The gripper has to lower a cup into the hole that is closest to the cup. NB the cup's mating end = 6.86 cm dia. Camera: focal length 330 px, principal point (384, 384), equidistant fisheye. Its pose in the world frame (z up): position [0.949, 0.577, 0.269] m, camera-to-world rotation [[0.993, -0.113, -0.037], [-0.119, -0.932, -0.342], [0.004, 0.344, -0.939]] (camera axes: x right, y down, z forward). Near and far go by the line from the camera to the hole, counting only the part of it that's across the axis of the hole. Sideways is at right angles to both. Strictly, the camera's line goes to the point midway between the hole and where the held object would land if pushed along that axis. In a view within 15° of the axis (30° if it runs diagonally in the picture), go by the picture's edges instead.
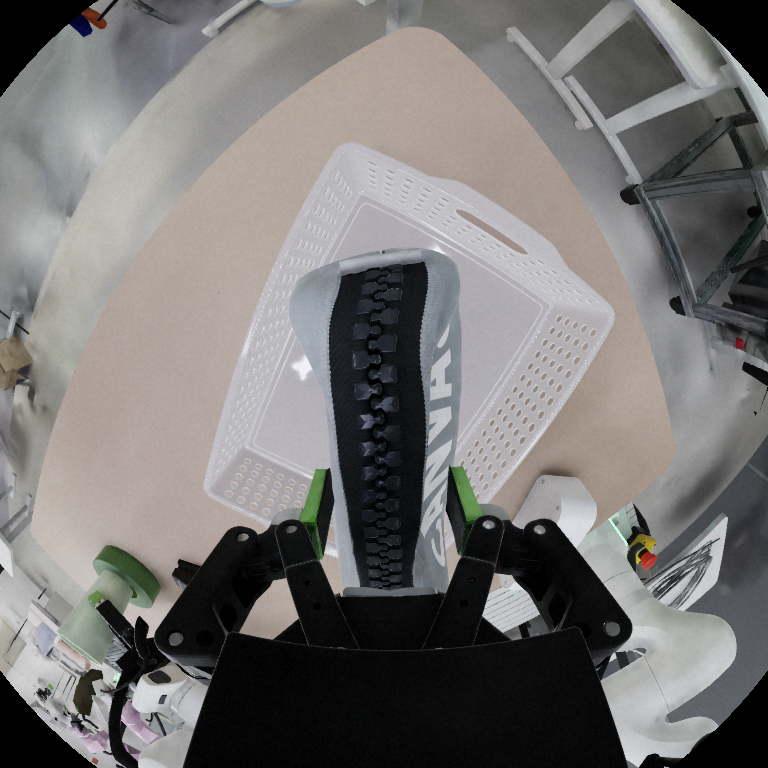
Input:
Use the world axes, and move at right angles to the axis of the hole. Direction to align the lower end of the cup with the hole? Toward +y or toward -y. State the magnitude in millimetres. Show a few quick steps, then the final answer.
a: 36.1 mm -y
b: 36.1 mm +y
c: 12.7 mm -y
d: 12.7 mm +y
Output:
Move to the right ≈ 8.0 mm, along [0.61, -0.79, 0.00]
Move away from the viewer ≈ 10.4 mm, along [-0.79, -0.61, 0.00]
y: 8.0 × -0.79 + 10.4 × -0.61 = -12.7 mm
Answer: c
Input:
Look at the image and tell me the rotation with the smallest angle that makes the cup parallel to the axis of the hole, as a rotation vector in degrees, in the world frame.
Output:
[-1, 0, 0]
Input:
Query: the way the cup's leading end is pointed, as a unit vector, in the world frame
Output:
[0.00, 0.02, -1.00]
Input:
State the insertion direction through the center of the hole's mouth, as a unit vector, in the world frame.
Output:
[0.00, 0.00, -1.00]
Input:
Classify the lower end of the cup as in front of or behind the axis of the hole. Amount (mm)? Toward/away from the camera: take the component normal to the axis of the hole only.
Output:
Can't tell exactly from this view: probably between 18.0 mm in front and 8.0 mm behind. I'd look again from closer, or from another side.
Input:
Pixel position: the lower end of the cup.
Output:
(118, 582)
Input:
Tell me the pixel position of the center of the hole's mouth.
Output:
(121, 585)
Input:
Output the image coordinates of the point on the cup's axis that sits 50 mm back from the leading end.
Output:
(105, 602)
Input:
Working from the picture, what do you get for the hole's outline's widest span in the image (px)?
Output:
39 px
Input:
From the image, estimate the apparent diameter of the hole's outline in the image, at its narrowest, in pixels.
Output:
11 px
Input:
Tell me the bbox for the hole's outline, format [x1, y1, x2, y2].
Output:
[106, 572, 137, 598]
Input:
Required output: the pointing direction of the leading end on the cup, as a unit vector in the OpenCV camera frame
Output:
[0.00, -0.36, 0.93]
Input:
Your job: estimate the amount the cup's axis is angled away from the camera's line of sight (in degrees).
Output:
71°
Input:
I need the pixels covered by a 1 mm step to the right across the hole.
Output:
0.6
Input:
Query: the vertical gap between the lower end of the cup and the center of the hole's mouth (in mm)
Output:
1.7 mm
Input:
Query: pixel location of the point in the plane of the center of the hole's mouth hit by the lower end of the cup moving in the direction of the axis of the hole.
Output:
(118, 581)
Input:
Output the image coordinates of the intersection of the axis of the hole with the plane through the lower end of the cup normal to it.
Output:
(121, 586)
